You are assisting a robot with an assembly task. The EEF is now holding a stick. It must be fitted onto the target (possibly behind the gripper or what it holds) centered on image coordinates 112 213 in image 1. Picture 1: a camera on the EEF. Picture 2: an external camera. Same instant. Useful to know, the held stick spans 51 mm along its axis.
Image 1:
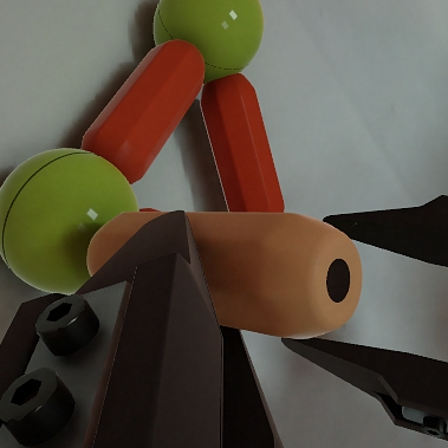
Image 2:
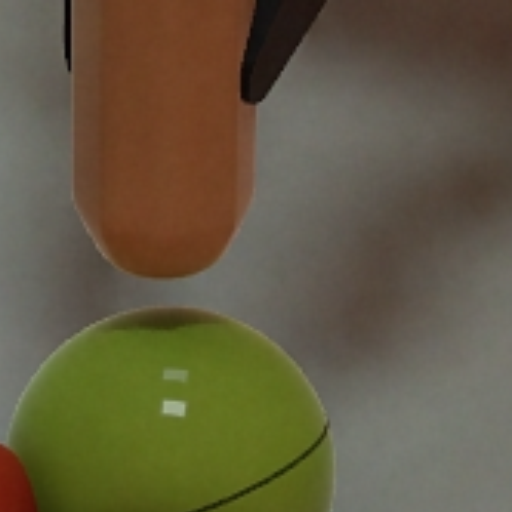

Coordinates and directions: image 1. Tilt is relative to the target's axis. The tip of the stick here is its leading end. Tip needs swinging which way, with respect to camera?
Toward the camera.
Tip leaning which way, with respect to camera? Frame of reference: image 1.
Away from the camera.
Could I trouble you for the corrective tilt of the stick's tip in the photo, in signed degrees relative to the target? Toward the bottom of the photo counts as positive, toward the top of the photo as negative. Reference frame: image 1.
+6°
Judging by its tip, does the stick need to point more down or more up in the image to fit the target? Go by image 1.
down
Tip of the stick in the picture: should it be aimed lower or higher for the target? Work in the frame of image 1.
lower
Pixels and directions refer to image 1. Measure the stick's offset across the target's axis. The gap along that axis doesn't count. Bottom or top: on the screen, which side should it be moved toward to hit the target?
top
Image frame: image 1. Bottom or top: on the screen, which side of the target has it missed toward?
bottom
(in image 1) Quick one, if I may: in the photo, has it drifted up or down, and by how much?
Down, 8.9 mm
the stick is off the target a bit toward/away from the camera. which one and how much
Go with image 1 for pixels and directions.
toward, 5.1 mm
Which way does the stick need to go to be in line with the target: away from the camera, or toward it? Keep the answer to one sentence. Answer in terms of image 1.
It needs to go away from the camera.
